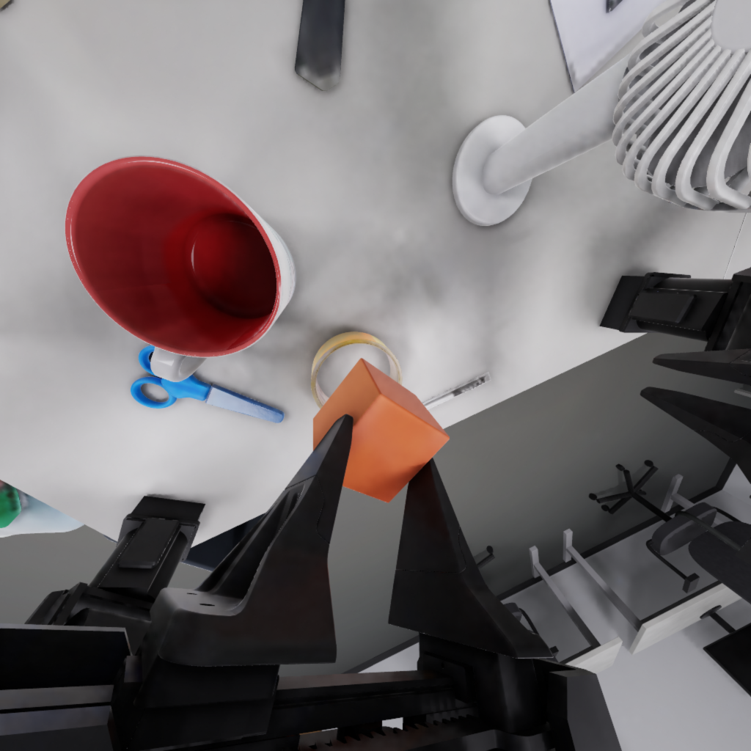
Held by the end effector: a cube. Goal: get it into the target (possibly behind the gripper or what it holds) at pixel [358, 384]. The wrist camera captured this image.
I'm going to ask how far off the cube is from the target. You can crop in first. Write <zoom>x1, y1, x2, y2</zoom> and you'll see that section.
<zoom>210, 300, 450, 540</zoom>
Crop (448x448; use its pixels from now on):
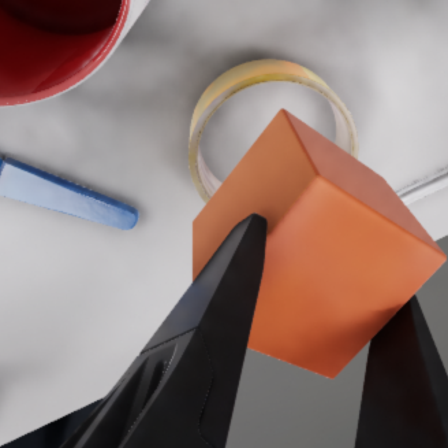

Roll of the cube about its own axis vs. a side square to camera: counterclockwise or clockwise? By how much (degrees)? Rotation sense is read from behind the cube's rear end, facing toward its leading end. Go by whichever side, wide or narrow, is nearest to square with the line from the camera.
counterclockwise, 34°

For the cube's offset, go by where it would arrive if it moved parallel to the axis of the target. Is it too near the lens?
Yes

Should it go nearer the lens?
No

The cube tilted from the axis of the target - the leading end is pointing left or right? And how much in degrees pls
left, 1°

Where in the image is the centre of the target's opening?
(277, 158)

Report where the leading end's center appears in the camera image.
(291, 198)

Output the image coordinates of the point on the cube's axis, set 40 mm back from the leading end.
(319, 272)

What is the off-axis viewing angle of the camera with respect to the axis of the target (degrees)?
28°

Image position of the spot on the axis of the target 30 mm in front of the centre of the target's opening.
(287, 187)

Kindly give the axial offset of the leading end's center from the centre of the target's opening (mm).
64 mm

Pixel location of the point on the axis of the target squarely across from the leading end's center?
(303, 232)

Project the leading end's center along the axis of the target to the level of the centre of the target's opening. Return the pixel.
(267, 130)
